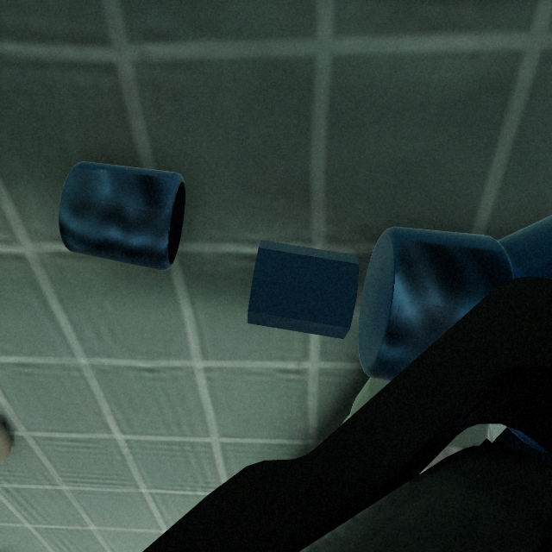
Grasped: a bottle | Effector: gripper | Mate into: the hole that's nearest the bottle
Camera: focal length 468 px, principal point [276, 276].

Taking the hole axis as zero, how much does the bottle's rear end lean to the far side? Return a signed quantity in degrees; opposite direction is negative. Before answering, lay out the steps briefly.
If it were straight, the bottle would be seen about 92° from end-on
It's seen about 87° from end-on
Its rear end leans 92 - 87 = 5° to the near side, so its leading end points to the far side
=> -5
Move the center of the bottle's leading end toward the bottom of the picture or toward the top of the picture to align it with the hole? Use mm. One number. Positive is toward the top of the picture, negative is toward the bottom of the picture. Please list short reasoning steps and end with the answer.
Leading end at [254, 281], hole at [177, 223]
Gap along the axis ≈ 16.1 mm
Pushed straight in, it lands at [161, 266]
Its miss has a component of 45.3 px toward the bottom of the picture
Scale that way ≈ 5.5 px/mm
Offset = 45.3 / 5.5 = 8.2 mm
=> 8.2
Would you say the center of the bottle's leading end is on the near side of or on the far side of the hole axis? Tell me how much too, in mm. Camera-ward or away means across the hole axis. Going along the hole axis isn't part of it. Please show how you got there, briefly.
Leading end at [254, 281], hole at [177, 223]
Gap along the axis ≈ 16.1 mm
Pushed straight in, it lands at [161, 266]
Its miss has a component of 9.2 px to the near side
Scale that way ≈ 0.86 px/mm
Offset = 9.2 / 0.86 = 10.7 mm
=> 10.7 mm to the near side
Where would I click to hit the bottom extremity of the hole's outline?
[170, 264]
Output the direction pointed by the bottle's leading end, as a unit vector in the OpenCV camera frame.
[-0.99, -0.16, 0.00]
